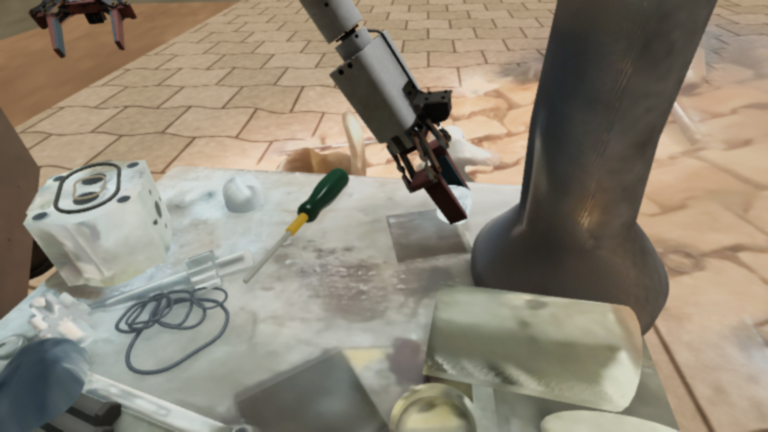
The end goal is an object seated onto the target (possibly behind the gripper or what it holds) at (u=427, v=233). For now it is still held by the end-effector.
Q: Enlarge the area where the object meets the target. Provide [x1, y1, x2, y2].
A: [320, 100, 560, 340]
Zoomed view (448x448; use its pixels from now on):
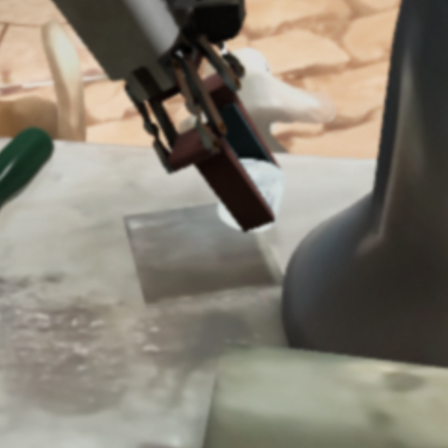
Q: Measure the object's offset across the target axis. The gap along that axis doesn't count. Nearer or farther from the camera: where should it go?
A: nearer
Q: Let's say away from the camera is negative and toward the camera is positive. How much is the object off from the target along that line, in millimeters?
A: -26.8 mm
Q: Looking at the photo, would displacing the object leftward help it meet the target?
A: Yes
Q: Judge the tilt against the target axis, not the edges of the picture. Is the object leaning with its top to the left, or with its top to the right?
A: Top to the right
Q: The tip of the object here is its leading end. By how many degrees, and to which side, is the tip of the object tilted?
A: 4° to the left
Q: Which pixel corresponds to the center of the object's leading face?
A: (248, 212)
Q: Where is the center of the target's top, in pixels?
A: (200, 248)
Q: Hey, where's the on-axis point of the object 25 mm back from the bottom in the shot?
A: (253, 179)
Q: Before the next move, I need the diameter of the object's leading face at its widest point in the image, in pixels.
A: 62 px
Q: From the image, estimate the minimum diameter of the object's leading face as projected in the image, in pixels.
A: 36 px
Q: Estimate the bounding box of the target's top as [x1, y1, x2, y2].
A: [121, 199, 289, 307]
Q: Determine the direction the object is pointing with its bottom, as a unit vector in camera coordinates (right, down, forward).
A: [-0.03, 0.79, 0.62]
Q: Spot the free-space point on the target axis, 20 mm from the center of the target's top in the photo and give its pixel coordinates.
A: (201, 222)
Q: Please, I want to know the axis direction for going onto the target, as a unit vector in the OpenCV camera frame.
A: [0.03, 0.79, 0.61]
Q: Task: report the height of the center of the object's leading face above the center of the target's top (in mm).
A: 9.7 mm
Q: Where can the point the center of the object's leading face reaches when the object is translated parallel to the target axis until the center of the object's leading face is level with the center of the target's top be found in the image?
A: (247, 224)
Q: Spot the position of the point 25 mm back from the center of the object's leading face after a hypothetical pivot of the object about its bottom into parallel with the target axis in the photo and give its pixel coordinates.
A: (251, 179)
